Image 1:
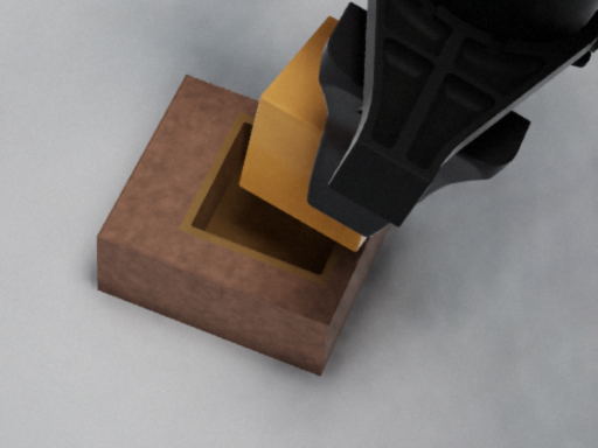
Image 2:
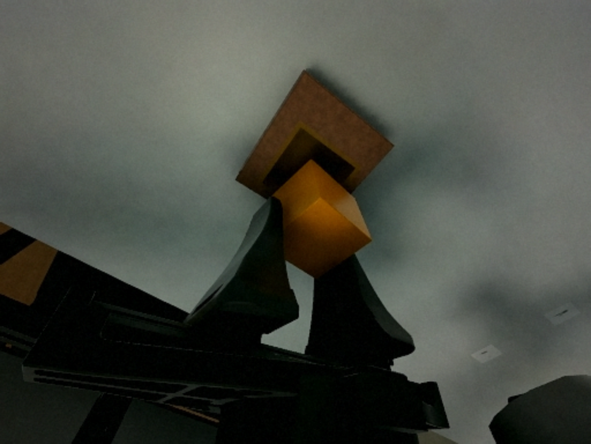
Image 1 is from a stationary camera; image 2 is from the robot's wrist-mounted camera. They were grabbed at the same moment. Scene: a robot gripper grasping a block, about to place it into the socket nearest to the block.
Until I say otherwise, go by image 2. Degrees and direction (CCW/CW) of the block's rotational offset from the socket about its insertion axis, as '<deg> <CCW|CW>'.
9 CW
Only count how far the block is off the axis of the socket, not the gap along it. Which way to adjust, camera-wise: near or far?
Near.
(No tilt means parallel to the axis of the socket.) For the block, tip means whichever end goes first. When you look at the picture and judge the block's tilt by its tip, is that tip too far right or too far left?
The tip is too far left.
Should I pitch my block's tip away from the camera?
Yes.
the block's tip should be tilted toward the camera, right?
no
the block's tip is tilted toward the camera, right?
yes
